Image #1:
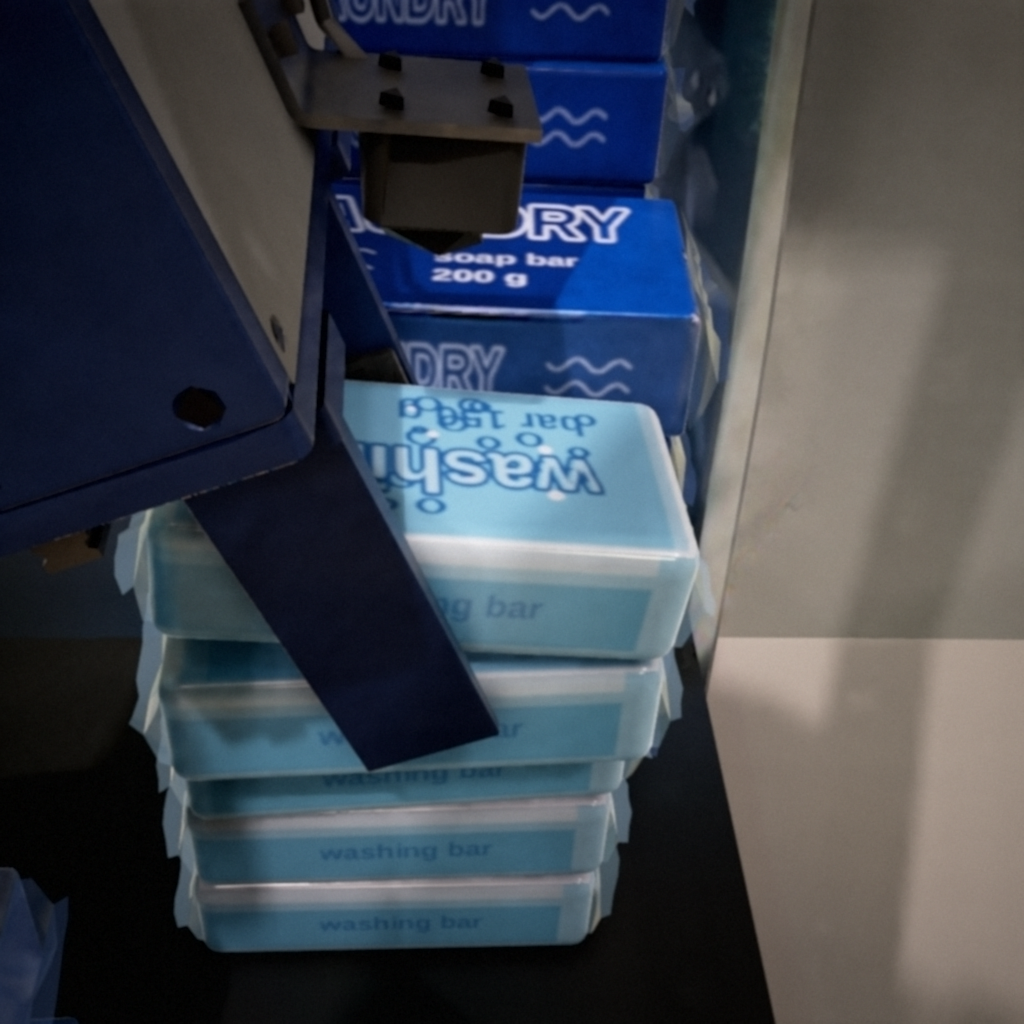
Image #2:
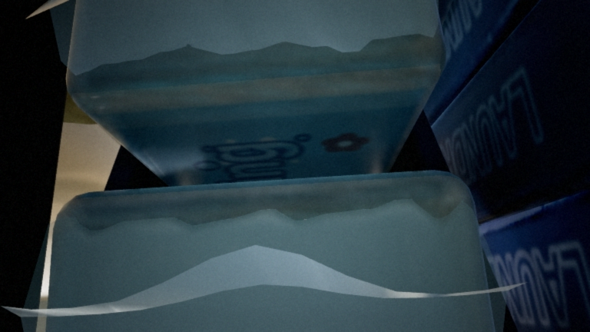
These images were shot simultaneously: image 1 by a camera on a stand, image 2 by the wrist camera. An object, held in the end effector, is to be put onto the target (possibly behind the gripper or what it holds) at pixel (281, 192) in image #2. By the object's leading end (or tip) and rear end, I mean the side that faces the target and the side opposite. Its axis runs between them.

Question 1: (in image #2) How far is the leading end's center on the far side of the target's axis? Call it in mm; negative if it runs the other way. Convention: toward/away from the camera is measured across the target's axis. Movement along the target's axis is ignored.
0.7

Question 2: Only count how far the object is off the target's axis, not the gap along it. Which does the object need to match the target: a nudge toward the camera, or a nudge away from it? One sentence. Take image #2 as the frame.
It needs a nudge toward the camera.

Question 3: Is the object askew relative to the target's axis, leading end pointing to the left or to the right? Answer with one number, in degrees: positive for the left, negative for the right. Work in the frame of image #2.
0

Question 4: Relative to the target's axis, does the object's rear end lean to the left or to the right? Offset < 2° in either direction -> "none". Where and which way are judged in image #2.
none

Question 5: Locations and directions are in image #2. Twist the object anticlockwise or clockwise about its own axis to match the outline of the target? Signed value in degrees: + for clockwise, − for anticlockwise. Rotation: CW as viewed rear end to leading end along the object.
-1

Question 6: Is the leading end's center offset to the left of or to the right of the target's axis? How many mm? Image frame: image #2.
0.4 mm left

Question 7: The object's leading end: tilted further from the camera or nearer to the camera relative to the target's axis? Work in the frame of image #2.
nearer
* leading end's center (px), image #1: (415, 567)
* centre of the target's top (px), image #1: (412, 589)
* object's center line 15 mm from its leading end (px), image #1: (423, 509)
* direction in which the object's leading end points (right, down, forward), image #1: [-0.15, 0.78, 0.61]
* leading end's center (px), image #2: (281, 218)
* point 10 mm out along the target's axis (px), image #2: (284, 235)
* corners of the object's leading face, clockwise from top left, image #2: (55, 188), (466, 162), (361, 229), (217, 238)
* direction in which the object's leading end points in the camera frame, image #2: [-0.06, -0.97, 0.23]
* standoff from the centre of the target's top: 6.1 mm
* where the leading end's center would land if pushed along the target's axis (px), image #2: (280, 192)
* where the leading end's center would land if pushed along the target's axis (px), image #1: (415, 590)

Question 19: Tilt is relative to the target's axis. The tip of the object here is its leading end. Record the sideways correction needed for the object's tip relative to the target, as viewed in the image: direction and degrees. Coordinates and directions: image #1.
Right, 6°

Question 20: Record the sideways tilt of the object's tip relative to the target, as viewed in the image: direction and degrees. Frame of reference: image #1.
Left, 6°
